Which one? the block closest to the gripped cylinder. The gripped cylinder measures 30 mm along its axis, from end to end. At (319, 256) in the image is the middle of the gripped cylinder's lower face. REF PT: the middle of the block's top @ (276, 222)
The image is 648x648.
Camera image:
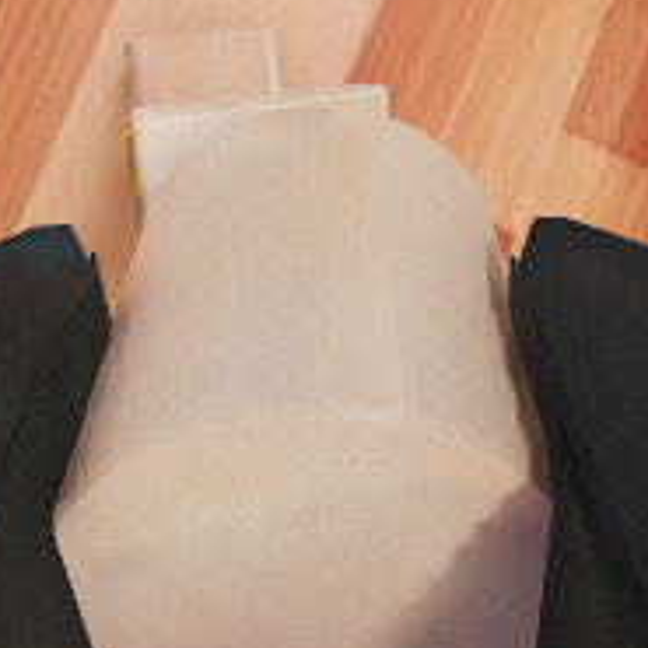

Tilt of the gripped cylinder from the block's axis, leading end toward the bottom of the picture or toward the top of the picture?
up
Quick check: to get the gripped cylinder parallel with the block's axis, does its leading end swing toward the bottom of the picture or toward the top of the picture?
down
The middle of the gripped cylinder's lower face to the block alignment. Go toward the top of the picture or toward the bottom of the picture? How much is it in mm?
0.5 mm down
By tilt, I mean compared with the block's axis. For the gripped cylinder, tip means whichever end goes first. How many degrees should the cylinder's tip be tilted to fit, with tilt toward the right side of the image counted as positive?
-11°
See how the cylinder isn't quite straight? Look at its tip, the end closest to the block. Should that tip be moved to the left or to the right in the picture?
Left
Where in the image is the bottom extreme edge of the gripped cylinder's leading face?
(320, 382)
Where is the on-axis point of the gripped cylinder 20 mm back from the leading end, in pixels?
(316, 451)
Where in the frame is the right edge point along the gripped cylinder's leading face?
(490, 269)
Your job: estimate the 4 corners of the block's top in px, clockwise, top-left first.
(126, 107), (389, 82), (412, 328), (157, 370)
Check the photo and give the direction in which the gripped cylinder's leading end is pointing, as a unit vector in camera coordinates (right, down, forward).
[-0.01, -0.51, 0.86]
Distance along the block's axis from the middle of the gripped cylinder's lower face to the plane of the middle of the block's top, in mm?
Unclear from nearly end-on: about 18 to 29 mm. A look from the side would help.
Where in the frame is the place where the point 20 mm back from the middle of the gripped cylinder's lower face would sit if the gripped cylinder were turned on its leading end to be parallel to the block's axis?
(385, 311)
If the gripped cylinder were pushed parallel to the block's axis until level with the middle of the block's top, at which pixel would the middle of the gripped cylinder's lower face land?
(273, 218)
